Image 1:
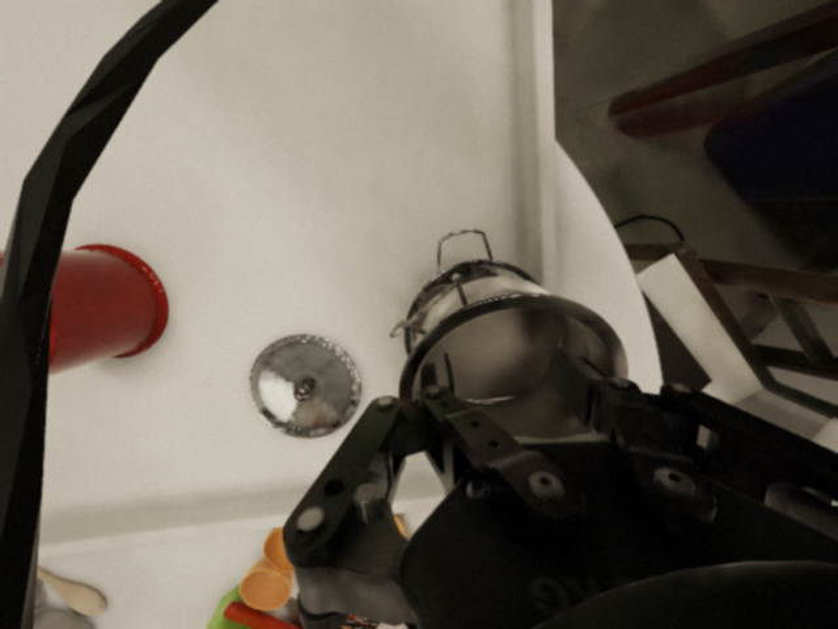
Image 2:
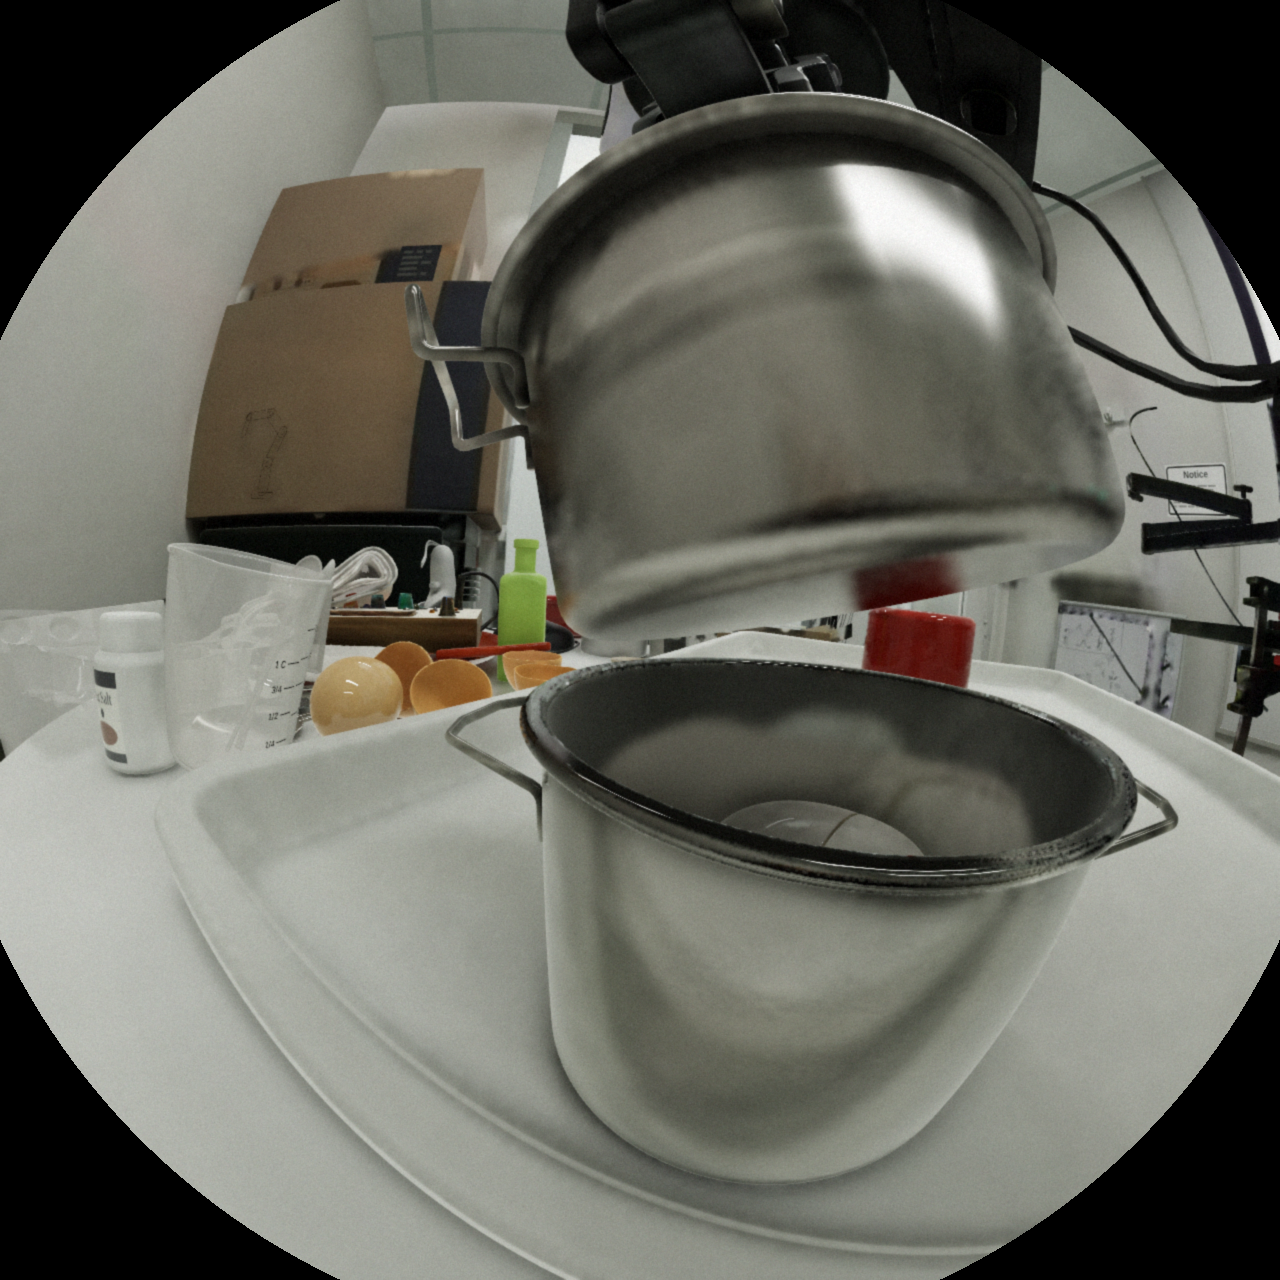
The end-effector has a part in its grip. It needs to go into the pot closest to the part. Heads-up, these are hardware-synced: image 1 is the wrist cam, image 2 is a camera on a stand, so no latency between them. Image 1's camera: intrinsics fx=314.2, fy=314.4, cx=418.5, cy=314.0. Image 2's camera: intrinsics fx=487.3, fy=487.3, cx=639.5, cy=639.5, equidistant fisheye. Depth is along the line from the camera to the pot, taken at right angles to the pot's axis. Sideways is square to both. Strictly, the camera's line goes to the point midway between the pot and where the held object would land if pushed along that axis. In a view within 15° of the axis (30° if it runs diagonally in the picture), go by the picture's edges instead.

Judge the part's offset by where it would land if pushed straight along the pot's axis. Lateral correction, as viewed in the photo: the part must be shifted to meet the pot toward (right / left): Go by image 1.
Left
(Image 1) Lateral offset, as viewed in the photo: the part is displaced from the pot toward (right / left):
Right
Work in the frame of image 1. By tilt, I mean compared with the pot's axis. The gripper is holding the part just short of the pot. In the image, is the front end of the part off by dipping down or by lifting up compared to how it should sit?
up
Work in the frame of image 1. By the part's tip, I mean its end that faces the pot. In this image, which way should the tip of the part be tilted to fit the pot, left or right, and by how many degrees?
Left, 2 degrees
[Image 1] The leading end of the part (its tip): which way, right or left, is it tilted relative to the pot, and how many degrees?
Right, 2°
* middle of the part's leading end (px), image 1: [490, 344]
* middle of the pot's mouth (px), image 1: [481, 337]
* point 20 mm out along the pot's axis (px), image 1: [489, 346]
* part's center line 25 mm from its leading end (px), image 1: [500, 371]
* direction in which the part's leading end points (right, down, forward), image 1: [0.00, -0.45, 0.89]
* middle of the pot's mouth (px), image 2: [837, 708]
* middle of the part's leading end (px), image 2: [851, 602]
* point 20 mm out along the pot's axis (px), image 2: [851, 582]
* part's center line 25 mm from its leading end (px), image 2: [817, 449]
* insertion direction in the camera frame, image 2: [-0.07, 0.99, 0.12]
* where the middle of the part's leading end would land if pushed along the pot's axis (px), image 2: [838, 711]
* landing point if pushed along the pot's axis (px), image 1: [483, 337]
